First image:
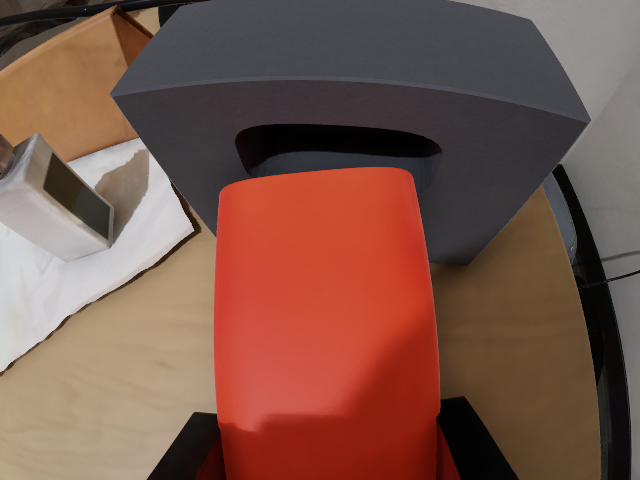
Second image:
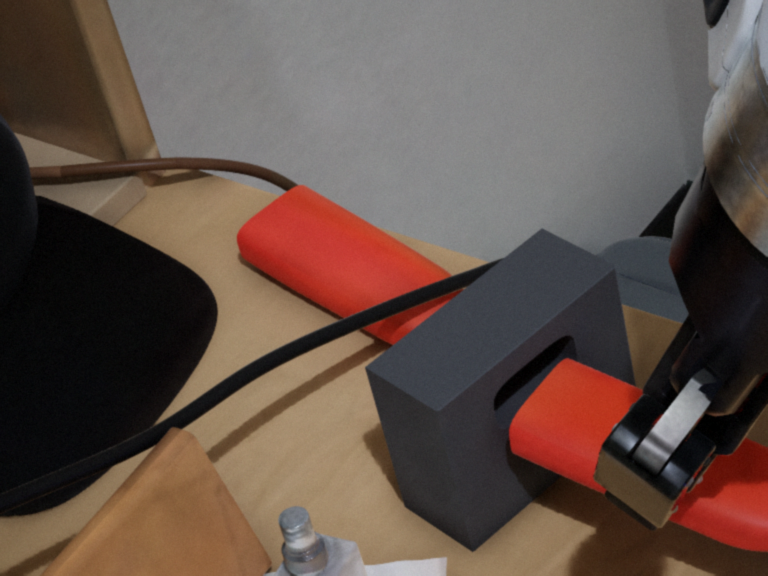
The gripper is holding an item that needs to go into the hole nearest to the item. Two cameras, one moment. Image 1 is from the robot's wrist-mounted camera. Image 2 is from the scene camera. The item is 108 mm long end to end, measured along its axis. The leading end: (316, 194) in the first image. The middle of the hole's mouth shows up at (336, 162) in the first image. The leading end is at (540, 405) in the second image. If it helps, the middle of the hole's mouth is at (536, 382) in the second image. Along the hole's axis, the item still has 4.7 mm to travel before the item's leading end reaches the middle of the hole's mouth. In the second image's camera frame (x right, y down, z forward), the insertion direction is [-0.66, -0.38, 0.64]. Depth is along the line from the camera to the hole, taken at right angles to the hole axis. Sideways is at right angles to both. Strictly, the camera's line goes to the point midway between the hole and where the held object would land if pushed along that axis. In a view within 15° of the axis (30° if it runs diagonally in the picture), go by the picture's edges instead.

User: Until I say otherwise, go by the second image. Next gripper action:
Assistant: Swing the item's rear end 6 degrees toward the bottom of the picture and 9 degrees to the near side, pivoting on its leading end. Shift the item 0.64 cm toward the top of the picture and 0.27 cm to the near side. Then guide it straight in.
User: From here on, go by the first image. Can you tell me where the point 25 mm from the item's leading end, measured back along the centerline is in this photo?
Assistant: (323, 312)
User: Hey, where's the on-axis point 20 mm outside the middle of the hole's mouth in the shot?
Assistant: (325, 252)
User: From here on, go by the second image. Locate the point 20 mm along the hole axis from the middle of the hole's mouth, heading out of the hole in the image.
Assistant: (575, 405)
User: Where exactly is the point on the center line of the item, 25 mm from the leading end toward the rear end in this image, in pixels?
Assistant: (598, 430)
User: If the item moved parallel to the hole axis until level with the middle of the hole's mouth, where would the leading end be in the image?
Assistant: (530, 399)
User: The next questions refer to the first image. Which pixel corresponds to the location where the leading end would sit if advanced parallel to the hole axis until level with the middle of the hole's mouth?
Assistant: (319, 177)
